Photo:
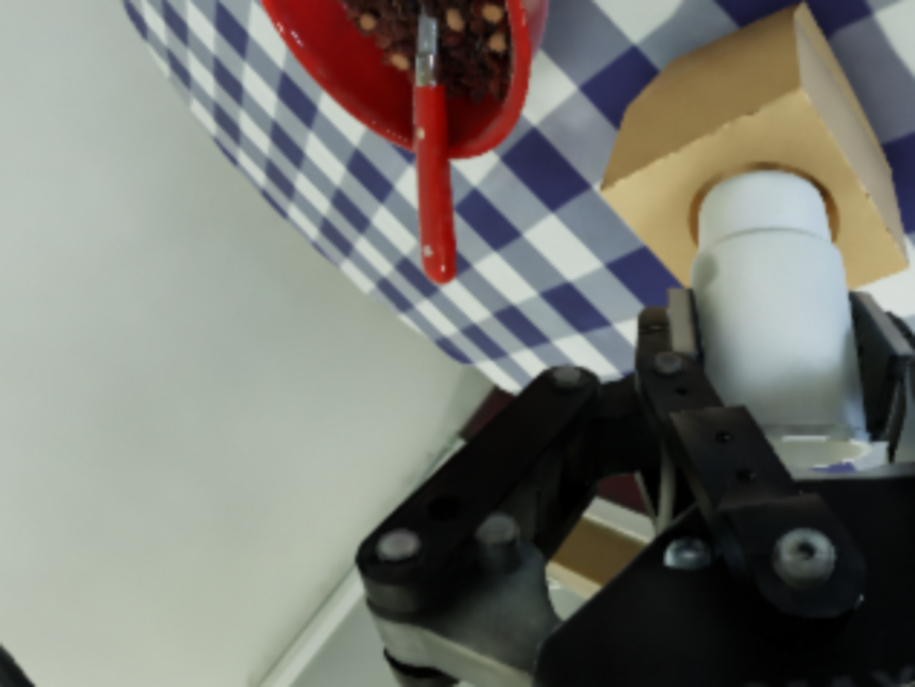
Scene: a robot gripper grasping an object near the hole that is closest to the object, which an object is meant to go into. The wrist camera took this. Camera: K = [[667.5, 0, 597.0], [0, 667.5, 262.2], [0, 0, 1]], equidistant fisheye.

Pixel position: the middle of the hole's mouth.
(763, 224)
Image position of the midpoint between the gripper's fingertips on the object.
(765, 319)
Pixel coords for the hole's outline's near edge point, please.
(765, 161)
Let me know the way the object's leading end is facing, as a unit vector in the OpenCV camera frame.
[0.05, -0.90, 0.44]
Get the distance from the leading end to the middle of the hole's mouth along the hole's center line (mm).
6.5
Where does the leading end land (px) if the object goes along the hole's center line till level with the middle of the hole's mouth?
(761, 182)
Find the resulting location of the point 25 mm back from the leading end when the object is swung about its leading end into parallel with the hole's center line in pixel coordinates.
(758, 261)
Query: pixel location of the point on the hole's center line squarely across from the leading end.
(763, 239)
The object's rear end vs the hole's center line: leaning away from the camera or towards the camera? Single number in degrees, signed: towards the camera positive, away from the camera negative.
-20
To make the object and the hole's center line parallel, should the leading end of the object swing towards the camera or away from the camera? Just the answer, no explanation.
Away
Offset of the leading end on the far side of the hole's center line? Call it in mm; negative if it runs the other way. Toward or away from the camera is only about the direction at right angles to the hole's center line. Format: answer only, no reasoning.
-15.1
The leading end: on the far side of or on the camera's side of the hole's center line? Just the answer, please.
Camera's side
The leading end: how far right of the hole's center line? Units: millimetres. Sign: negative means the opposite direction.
-1.1
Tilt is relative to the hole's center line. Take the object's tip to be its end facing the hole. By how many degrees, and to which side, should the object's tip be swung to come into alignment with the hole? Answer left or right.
6 degrees, right
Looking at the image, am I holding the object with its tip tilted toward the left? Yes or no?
Yes
